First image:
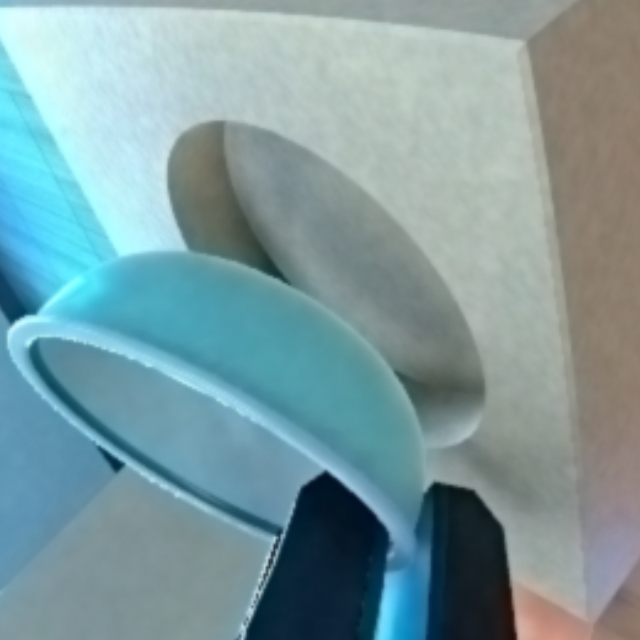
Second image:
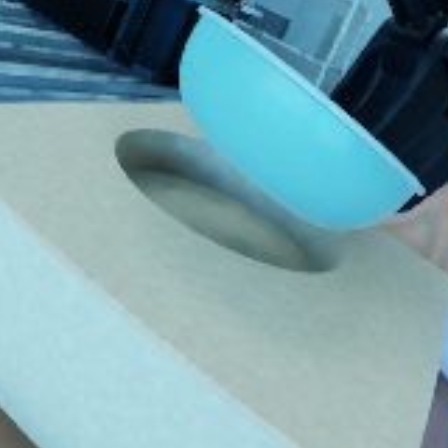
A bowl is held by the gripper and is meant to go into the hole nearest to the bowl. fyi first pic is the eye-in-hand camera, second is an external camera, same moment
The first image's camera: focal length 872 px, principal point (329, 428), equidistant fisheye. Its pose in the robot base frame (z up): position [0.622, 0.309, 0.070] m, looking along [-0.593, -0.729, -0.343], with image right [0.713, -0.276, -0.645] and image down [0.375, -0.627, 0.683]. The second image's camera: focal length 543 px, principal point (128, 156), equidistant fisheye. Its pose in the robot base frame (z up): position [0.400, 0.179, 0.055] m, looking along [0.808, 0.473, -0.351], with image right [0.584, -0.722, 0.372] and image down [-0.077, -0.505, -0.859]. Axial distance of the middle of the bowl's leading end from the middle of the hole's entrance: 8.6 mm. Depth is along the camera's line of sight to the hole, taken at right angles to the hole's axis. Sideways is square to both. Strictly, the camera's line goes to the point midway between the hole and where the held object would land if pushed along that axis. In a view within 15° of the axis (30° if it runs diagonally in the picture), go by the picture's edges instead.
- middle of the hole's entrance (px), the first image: (312, 297)
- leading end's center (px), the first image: (273, 338)
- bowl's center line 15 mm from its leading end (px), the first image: (229, 414)
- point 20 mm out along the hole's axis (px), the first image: (228, 378)
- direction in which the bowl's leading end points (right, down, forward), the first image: [0.44, -0.84, 0.33]
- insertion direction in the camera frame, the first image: [0.64, -0.68, 0.34]
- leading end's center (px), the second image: (255, 170)
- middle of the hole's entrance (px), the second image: (235, 192)
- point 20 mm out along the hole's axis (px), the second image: (269, 125)
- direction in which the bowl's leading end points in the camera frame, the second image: [-0.59, 0.76, 0.26]
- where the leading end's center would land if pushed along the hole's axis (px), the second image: (240, 198)
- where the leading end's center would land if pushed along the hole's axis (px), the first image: (308, 305)
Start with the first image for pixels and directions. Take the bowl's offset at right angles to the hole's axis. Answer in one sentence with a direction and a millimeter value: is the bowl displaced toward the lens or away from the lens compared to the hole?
It is displaced 3.5 mm away from the lens.
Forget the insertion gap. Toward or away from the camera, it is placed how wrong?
Too far away from the camera
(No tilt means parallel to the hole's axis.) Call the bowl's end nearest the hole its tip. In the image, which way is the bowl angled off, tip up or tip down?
Tip up
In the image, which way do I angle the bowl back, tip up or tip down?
Tip down
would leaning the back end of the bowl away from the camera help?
yes
